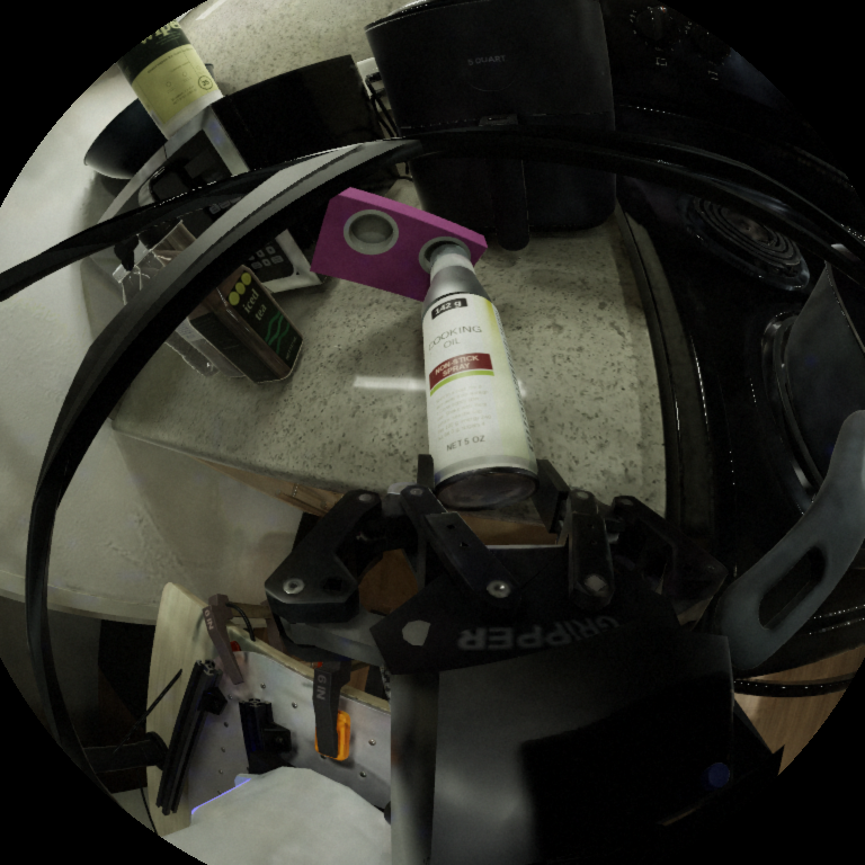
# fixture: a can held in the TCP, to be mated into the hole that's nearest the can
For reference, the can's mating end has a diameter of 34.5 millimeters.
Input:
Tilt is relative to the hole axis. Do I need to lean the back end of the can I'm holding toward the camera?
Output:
No.

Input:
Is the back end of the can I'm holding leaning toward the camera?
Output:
Yes.

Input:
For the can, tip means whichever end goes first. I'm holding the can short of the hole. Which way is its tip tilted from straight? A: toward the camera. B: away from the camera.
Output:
B

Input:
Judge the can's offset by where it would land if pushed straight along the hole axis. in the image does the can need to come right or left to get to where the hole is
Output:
left

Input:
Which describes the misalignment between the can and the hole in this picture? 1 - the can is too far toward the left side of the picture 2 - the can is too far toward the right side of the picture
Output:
2
